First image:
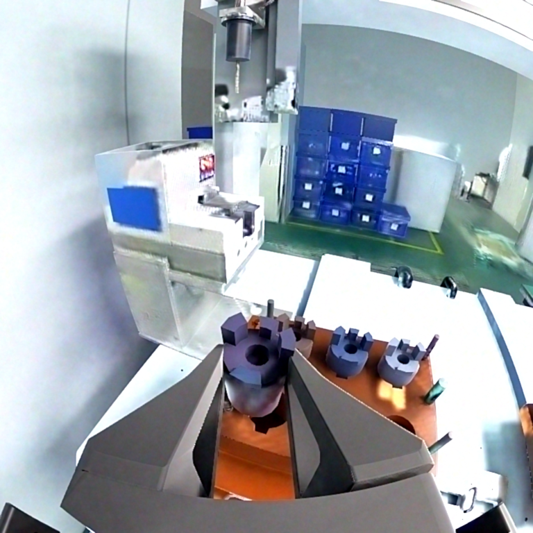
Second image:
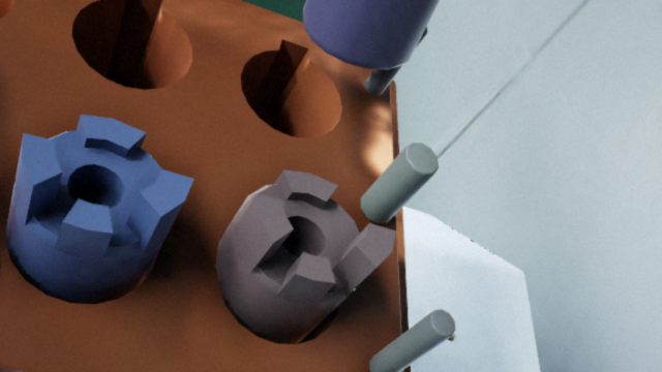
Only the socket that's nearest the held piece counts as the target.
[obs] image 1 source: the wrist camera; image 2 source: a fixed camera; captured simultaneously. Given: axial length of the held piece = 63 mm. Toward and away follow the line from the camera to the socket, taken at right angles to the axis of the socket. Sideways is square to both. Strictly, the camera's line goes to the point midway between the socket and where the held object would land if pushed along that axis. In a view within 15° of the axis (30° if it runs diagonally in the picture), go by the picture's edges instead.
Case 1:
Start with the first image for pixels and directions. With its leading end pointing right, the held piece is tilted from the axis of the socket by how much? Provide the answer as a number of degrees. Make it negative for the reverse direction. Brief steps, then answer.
Leading end at (254, 394)
50 mm back along its center line: (255, 355)
If it were straight, that would be at (254, 336)
The difference has a component of 2.6 px right
At about 2.39 px/mm, that's 2.6 / 2.39 = 1.1 mm
Its tail end leans asin(1.1 / 50) = 1° that way, so its leading end points left
=> -1
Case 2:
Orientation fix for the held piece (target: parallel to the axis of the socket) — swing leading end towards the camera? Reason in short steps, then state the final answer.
If it were straight, the held piece would be seen about 30° from end-on
It's seen about 19° from end-on
Its tail end leans 30 - 19 = 11° towards the camera, so its leading end points away from the camera
=> Yes
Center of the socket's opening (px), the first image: (268, 410)
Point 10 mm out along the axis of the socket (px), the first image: (268, 403)
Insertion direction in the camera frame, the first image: [-0.03, 0.84, 0.53]
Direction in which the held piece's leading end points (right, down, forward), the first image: [-0.05, 0.72, 0.69]
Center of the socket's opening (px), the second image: (292, 87)
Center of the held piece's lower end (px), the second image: (355, 36)
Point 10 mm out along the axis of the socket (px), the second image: (307, 62)
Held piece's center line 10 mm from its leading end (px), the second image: (370, 2)
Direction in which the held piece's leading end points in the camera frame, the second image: [-0.34, 0.69, 0.64]
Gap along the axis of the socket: 20.9 mm
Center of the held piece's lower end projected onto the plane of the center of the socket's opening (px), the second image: (321, 88)
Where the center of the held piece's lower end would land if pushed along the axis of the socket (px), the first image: (254, 410)
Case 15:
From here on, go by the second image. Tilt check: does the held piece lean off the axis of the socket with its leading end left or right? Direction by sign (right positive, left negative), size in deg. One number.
+8
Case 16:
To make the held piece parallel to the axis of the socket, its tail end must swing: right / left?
Right
